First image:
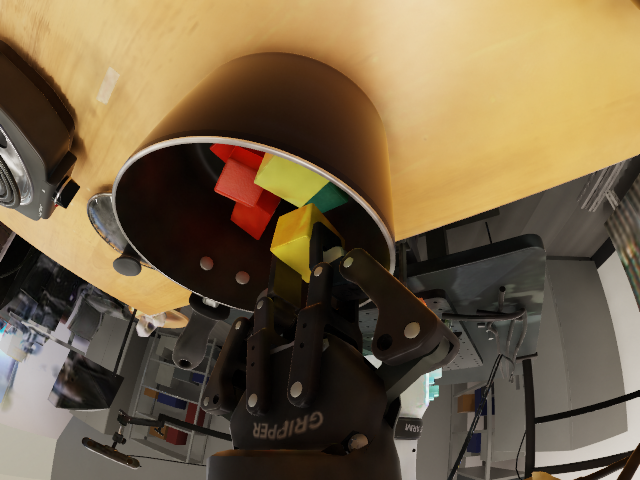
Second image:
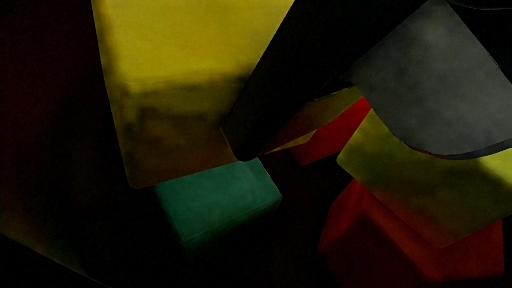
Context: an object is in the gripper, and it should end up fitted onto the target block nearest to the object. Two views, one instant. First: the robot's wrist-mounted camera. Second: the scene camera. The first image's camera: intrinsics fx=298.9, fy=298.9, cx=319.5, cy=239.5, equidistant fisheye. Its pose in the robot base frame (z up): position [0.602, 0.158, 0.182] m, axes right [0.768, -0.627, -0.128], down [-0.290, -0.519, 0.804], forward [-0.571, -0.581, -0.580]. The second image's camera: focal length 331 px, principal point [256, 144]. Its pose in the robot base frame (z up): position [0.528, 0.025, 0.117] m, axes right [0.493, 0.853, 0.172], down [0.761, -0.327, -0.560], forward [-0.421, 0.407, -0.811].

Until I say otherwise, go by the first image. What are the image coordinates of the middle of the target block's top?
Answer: [318, 197]
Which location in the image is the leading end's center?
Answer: [312, 228]
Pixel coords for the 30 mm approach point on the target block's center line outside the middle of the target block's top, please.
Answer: [312, 229]
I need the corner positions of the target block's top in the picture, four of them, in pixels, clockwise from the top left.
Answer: [288, 192], [321, 174], [348, 202], [316, 216]
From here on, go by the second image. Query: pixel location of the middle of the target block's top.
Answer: [211, 174]
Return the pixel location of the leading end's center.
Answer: [208, 111]
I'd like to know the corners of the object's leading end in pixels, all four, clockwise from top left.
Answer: [97, 77], [262, 55], [311, 142], [131, 193]
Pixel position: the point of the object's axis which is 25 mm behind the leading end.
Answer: [231, 20]
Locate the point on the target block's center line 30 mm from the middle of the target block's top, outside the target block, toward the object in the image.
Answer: [220, 107]
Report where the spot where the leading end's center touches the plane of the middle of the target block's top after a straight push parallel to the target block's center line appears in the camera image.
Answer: [203, 171]
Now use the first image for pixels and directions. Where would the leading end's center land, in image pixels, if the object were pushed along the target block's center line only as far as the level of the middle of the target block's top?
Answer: [317, 199]
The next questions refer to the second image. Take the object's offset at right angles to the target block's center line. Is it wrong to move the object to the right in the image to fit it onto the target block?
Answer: No
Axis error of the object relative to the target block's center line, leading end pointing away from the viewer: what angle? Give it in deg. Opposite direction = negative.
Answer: 2
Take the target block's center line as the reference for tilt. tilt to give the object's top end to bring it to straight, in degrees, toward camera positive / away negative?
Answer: -2°
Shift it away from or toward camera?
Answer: Toward
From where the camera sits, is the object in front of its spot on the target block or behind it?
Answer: behind
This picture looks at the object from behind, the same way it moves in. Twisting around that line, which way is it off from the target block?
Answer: Clockwise.
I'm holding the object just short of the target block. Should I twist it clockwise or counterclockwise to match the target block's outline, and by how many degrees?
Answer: Counterclockwise, 5 degrees.
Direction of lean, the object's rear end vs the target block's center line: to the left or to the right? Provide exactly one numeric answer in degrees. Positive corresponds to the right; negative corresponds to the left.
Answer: 5
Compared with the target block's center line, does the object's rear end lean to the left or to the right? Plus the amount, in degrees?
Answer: right, 5°
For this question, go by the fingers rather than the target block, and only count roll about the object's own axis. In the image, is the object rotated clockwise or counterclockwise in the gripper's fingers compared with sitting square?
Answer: clockwise
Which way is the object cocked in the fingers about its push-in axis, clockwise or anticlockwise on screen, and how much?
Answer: clockwise, 7°
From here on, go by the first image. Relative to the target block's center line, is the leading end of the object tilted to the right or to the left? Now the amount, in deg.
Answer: left, 1°
